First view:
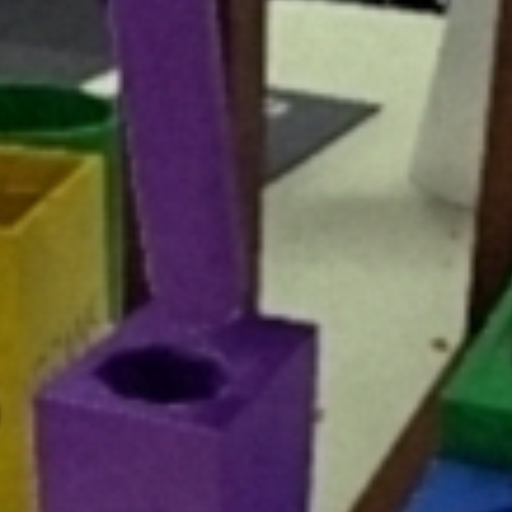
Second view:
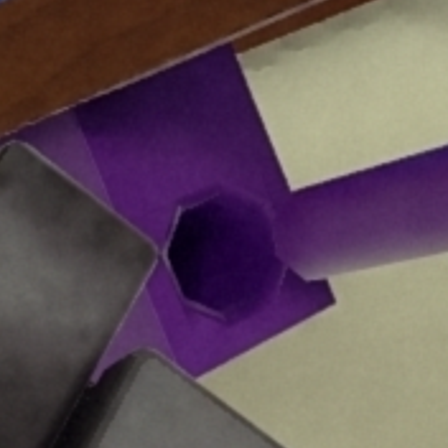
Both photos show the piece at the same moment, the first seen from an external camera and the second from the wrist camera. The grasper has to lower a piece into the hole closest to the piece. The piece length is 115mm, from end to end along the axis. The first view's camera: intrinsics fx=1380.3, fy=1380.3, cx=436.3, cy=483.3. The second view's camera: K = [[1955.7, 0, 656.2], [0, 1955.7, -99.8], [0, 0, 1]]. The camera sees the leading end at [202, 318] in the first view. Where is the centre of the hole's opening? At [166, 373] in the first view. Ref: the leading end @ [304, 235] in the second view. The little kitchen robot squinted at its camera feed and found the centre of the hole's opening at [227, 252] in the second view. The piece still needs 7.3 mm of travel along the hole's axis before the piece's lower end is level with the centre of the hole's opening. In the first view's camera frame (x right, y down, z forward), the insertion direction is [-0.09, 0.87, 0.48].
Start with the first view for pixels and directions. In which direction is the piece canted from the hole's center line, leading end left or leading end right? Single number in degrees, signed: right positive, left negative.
+7
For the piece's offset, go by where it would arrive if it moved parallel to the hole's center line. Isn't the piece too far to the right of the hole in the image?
Yes
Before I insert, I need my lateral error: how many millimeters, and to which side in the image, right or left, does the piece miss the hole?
3.6 mm, right
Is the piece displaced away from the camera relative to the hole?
No
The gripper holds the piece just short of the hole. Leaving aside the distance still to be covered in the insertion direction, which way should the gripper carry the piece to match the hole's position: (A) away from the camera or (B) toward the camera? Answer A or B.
A
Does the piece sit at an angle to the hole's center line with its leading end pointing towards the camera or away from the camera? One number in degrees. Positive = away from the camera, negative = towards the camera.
-4
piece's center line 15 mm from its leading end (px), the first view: [182, 165]
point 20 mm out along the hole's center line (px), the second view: [336, 221]
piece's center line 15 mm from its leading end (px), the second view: [371, 218]
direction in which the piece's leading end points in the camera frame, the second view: [-0.56, 0.24, 0.79]
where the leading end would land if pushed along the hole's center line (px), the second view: [266, 246]
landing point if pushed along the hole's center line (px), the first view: [202, 385]
